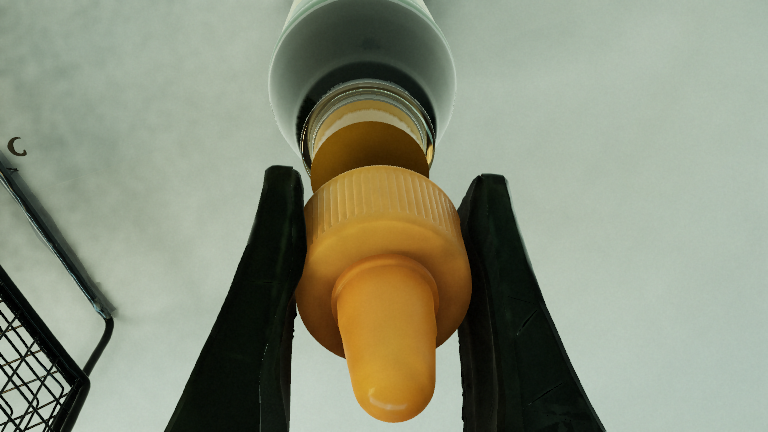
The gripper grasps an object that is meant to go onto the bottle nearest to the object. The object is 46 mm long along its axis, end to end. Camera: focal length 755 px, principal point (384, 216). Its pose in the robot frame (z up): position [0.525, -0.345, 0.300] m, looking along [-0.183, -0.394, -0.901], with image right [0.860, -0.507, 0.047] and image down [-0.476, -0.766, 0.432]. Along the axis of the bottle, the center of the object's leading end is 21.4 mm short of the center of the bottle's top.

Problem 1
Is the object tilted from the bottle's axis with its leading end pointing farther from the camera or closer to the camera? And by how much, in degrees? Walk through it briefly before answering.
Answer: If it were straight, the object would be seen about 28° from end-on
It's seen about 30° from end-on
Its back end leans 30 - 28 = 2° farther from the camera, so its leading end points closer to the camera
Answer: closer, 2°

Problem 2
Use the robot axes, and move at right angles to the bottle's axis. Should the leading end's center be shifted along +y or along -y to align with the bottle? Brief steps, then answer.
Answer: Move right ≈ -0.7 mm, along [0.89, -0.45, 0.00]
Move farther from the camera ≈ -4.0 mm, along [-0.45, -0.89, 0.00]
y: -0.7 × -0.45 + -4.0 × -0.89 = 3.9 mm
Answer: +y

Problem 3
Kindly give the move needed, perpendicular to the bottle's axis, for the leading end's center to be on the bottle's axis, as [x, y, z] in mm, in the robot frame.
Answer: [1.2, 3.9, 0.0]

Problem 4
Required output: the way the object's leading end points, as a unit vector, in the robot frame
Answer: [0.00, 0.04, -1.00]

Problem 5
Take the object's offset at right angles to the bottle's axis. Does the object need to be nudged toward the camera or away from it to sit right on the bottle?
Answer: Toward it

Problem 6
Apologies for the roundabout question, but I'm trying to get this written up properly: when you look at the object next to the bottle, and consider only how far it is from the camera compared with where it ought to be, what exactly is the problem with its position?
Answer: It's too far from the camera

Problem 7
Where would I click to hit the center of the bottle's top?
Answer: (369, 177)

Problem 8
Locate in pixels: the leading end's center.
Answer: (378, 240)

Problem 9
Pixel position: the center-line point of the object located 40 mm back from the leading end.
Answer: (395, 377)

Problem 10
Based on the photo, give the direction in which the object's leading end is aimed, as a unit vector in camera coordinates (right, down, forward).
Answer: [-0.07, -0.46, 0.88]

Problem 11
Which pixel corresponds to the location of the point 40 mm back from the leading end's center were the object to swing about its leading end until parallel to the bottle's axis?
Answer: (389, 370)

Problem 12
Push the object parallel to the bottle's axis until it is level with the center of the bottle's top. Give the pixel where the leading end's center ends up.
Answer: (374, 194)
